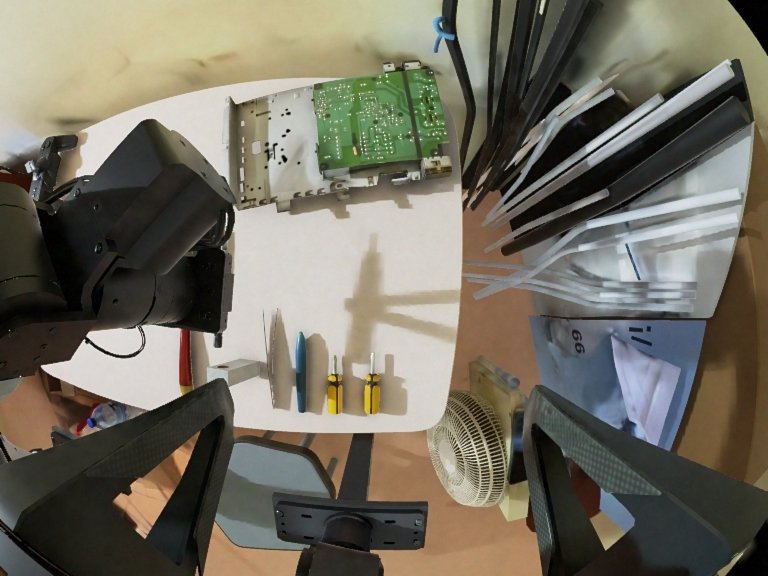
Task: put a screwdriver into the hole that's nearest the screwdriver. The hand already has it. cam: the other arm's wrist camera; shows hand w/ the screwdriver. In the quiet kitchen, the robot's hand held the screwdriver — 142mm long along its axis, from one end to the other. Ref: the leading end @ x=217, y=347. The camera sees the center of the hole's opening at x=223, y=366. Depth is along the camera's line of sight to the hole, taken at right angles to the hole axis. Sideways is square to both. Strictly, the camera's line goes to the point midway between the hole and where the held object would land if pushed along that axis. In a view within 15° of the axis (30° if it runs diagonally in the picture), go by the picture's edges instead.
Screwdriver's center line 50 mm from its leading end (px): x=219, y=301
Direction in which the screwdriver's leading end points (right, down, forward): [-0.08, 1.00, 0.00]
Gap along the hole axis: 23 mm
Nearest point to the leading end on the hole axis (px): x=222, y=346
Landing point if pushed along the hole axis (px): x=218, y=368

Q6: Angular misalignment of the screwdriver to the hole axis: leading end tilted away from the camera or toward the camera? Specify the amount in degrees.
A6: Away, 3 deg

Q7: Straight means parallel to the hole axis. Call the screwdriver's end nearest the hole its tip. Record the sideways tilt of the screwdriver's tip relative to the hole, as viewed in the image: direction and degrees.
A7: Left, 2°

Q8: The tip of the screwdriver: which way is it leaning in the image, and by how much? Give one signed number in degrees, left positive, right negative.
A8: 2°

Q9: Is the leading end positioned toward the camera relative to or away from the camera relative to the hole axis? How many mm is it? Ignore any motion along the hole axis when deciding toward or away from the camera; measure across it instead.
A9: Unclear from this view: probably between 19 mm toward and 3 mm away. I'd look again from closer, or from another side.
